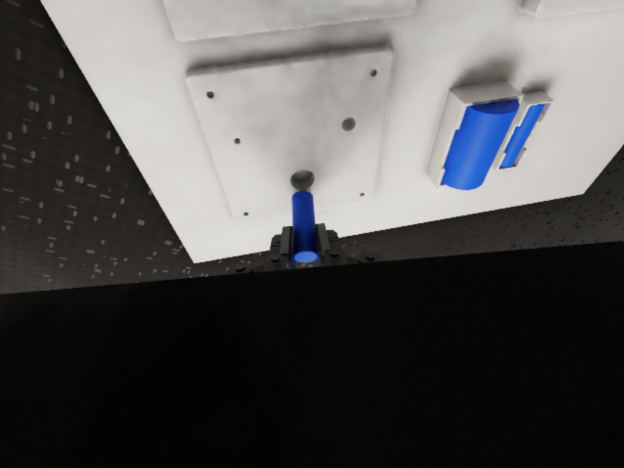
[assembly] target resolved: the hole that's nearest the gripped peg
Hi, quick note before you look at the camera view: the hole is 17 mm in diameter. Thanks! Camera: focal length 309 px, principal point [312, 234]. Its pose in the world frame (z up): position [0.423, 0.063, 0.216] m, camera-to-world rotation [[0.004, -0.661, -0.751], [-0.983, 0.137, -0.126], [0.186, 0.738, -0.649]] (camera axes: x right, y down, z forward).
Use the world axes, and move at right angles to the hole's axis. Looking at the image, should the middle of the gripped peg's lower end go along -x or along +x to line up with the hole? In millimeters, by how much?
+x, 11 mm
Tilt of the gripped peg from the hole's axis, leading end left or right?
Right
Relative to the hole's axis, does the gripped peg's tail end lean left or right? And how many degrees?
Left, 8°
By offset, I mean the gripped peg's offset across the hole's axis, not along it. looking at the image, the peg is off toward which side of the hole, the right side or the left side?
the left side
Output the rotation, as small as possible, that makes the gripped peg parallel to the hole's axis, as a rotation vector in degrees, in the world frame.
[7, 9, 0]
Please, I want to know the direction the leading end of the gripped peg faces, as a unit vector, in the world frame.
[0.15, -0.12, -0.98]
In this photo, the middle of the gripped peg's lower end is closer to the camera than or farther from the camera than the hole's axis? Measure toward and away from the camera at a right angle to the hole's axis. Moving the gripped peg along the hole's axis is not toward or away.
Farther
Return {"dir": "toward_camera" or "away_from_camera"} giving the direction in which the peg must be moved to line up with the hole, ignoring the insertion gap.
{"dir": "toward_camera"}
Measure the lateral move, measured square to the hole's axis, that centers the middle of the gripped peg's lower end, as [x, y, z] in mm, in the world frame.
[11.3, -1.3, 0.0]
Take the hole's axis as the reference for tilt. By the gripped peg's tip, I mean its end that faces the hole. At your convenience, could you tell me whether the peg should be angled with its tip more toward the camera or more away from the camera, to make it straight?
Away
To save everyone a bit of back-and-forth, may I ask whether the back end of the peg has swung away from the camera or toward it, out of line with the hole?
Away
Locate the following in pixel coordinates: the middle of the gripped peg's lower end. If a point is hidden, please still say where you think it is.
[302, 197]
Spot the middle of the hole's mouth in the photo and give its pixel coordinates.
[302, 179]
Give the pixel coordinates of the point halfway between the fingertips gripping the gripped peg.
[305, 242]
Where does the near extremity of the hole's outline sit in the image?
[300, 170]
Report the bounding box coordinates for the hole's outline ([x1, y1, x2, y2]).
[290, 170, 314, 189]
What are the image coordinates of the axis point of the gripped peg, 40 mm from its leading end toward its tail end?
[305, 245]
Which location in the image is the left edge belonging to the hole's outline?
[290, 183]
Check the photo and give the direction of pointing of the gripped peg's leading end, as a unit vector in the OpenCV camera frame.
[-0.06, -0.84, 0.54]
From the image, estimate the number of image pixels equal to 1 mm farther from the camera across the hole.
1.1
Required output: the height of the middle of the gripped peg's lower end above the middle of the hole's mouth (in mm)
6 mm
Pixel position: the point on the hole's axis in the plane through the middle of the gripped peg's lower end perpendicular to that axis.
[304, 185]
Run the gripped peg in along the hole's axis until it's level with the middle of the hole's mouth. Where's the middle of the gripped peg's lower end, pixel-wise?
[301, 192]
